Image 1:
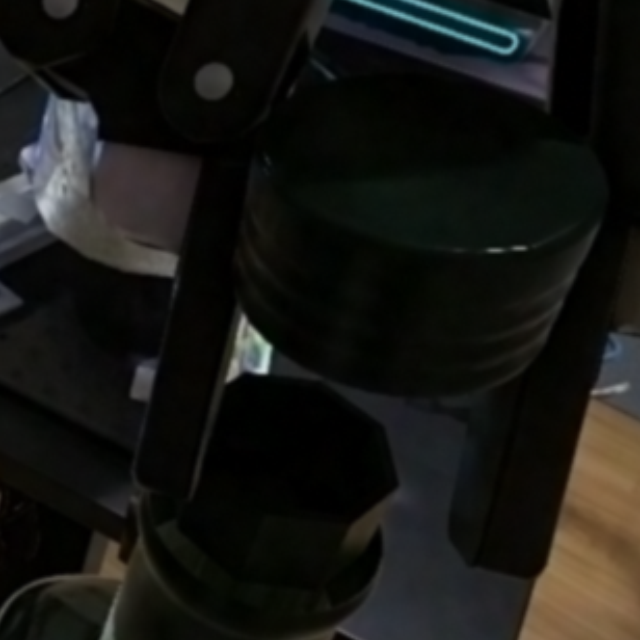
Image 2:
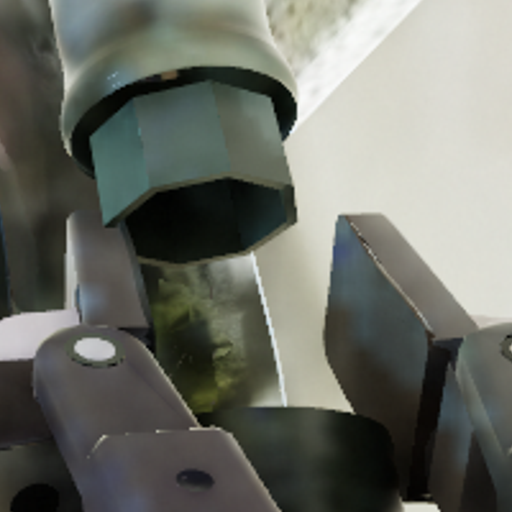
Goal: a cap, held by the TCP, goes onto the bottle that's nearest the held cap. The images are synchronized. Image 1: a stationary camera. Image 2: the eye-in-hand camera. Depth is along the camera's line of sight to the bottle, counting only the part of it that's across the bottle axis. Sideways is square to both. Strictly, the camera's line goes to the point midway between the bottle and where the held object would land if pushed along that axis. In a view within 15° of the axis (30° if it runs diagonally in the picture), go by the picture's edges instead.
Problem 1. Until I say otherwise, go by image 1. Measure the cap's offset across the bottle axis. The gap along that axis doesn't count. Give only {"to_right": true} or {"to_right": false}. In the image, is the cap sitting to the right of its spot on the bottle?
{"to_right": true}

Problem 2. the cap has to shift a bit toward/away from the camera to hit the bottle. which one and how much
away, 3.7 mm

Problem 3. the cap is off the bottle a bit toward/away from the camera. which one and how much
toward, 3.7 mm

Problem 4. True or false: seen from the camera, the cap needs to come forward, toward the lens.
False

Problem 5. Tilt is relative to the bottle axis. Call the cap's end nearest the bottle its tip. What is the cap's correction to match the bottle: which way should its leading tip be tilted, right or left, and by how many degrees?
Left, 5 degrees

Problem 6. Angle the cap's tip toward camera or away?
toward

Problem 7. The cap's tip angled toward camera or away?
away
